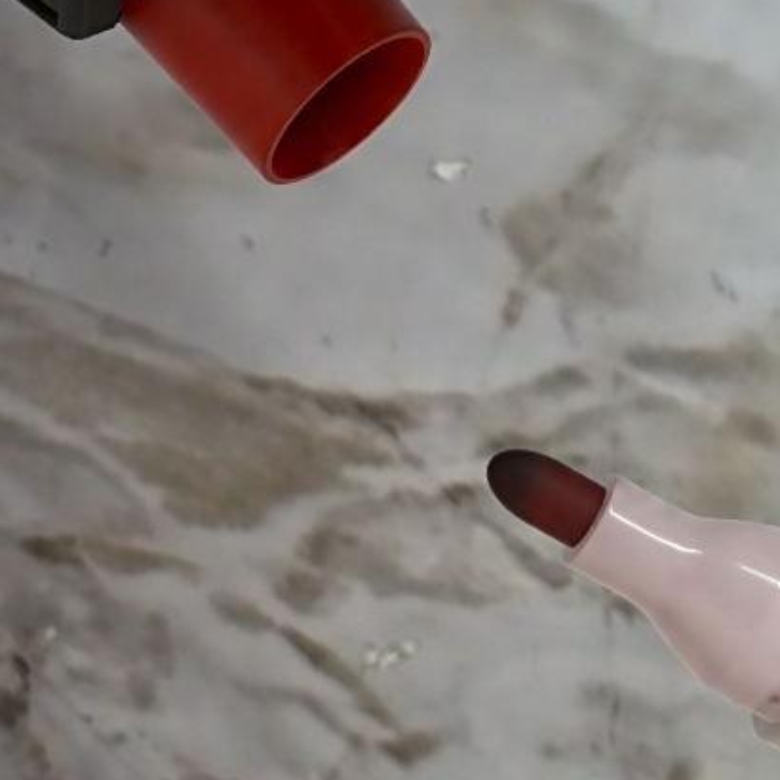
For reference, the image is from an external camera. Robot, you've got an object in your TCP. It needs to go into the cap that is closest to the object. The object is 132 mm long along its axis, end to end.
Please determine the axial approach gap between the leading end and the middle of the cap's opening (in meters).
0.0262 m
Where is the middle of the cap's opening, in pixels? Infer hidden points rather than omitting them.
(348, 109)
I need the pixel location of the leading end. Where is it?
(488, 461)
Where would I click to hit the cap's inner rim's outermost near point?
(329, 82)
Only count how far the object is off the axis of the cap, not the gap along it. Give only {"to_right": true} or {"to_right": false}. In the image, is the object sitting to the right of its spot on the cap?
{"to_right": false}
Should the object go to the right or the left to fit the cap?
It should go to the right.
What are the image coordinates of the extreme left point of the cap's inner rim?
(277, 172)
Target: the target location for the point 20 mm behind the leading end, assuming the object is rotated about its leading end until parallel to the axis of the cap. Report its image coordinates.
(681, 684)
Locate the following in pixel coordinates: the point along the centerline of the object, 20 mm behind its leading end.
(734, 600)
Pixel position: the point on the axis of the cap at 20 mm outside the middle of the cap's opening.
(533, 320)
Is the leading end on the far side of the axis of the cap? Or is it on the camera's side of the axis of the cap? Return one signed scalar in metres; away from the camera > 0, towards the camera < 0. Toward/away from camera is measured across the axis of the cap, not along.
-0.0047
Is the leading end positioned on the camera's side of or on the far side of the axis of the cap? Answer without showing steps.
Camera's side
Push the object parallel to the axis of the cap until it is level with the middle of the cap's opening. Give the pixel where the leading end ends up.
(240, 174)
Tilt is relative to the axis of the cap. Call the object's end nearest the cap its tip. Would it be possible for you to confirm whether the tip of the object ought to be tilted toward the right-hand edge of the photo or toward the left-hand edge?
It ought to be tilted toward the right-hand edge.
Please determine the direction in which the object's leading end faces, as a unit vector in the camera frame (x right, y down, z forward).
[-0.85, -0.47, -0.25]
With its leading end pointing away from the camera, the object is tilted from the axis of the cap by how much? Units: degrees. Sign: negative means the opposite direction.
-18
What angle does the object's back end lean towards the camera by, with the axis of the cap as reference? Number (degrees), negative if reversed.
-18
